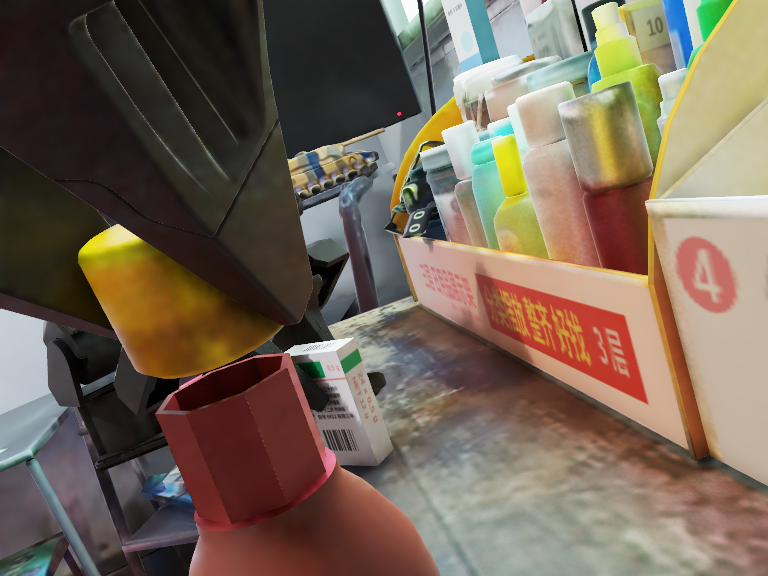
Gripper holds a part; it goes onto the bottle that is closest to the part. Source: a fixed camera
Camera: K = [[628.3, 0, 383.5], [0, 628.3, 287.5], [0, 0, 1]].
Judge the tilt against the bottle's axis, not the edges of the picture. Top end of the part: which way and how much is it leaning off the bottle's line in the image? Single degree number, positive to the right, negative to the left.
-3°
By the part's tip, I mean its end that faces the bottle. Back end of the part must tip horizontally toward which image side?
Right
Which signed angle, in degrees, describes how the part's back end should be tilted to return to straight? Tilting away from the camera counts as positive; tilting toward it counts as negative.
+10°
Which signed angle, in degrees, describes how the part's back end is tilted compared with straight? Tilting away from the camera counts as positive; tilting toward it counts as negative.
-10°
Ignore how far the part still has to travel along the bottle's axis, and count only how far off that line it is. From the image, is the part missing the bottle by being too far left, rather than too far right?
No
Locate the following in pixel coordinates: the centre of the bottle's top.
(225, 381)
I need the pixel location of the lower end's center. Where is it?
(220, 335)
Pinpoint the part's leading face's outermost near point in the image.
(233, 364)
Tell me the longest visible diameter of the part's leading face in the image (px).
169
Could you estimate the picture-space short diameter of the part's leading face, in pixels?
56
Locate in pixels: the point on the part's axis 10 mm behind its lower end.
(200, 292)
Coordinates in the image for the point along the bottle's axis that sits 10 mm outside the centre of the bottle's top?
(207, 336)
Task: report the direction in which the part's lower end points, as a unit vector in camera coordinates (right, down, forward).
[0.30, 0.88, 0.36]
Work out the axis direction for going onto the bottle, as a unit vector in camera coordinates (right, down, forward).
[0.31, 0.93, 0.19]
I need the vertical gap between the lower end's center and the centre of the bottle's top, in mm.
9.0
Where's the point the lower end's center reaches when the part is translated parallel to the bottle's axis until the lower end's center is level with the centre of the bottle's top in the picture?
(236, 376)
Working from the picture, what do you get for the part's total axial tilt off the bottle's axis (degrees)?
11
